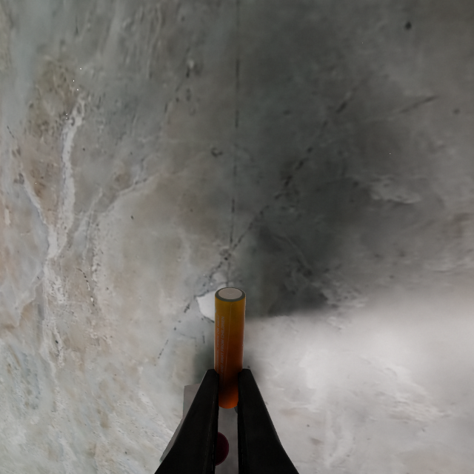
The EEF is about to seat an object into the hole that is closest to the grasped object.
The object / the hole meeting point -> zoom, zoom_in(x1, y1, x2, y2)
zoom_in(150, 264, 360, 474)
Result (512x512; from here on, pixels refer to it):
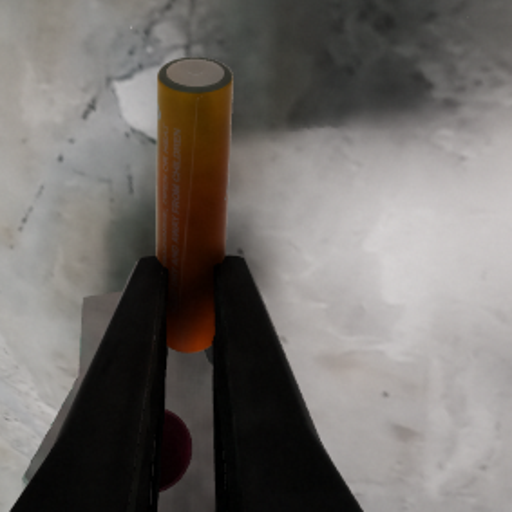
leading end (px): (188, 331)
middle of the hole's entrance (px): (151, 448)
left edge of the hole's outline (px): (114, 448)
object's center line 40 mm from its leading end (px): (194, 99)
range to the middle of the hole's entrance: 12.8 cm
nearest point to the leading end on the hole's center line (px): (153, 350)
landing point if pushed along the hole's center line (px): (185, 426)
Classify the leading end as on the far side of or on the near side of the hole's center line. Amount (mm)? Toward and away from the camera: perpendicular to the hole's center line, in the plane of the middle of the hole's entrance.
far side, 3.3 mm
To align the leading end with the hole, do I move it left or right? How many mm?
left, 5.3 mm
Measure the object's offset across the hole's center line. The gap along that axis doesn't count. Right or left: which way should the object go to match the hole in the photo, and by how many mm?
Left, 5.3 mm
